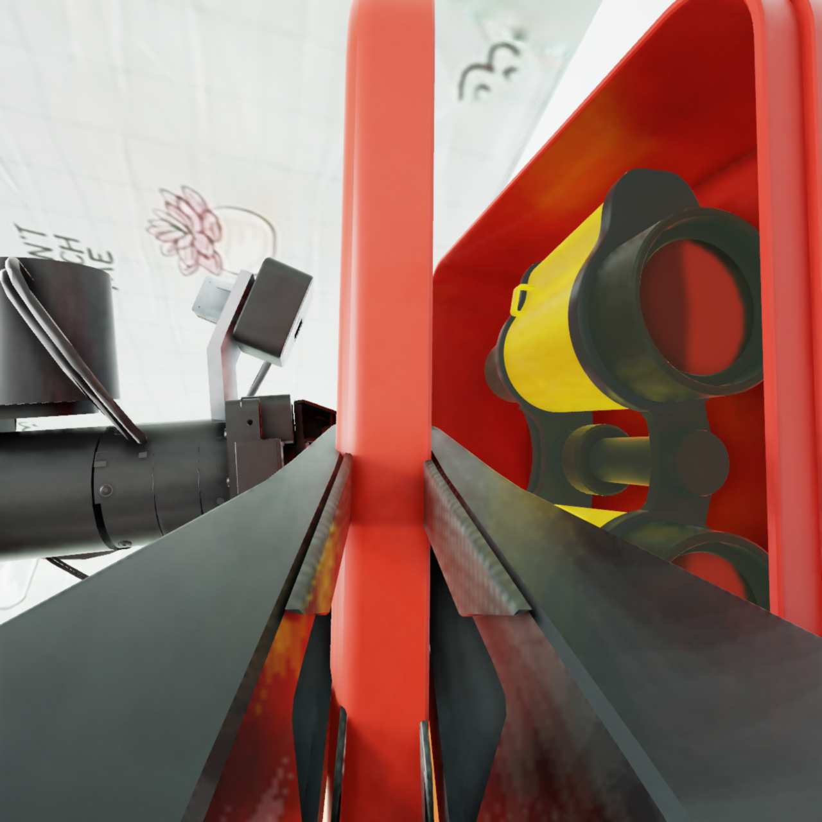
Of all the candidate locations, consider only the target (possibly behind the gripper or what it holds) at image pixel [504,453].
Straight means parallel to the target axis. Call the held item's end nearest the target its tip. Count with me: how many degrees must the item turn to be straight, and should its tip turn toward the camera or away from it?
14 degrees, away from the camera.
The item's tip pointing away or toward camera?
toward
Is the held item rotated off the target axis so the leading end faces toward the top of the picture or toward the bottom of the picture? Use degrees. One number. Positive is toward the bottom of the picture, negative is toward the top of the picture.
-1
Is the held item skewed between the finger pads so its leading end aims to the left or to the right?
Right
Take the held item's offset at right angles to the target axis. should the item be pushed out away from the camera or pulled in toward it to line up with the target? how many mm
pulled in toward the camera, 7.9 mm
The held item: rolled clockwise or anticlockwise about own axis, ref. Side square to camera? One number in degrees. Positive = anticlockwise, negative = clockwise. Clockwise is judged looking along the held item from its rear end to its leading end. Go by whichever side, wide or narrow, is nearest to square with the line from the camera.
-3
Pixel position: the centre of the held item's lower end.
(412, 480)
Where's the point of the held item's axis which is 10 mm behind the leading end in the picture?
(380, 480)
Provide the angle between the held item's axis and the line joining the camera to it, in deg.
88°
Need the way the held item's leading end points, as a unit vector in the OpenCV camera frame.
[1.00, 0.01, 0.02]
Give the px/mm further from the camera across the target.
1.4
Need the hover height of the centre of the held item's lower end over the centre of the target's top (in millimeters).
27.2 mm
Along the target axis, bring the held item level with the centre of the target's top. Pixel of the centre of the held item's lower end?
(493, 482)
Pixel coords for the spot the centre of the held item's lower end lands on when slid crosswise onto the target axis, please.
(420, 450)
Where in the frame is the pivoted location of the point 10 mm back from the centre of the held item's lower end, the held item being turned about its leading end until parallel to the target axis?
(381, 480)
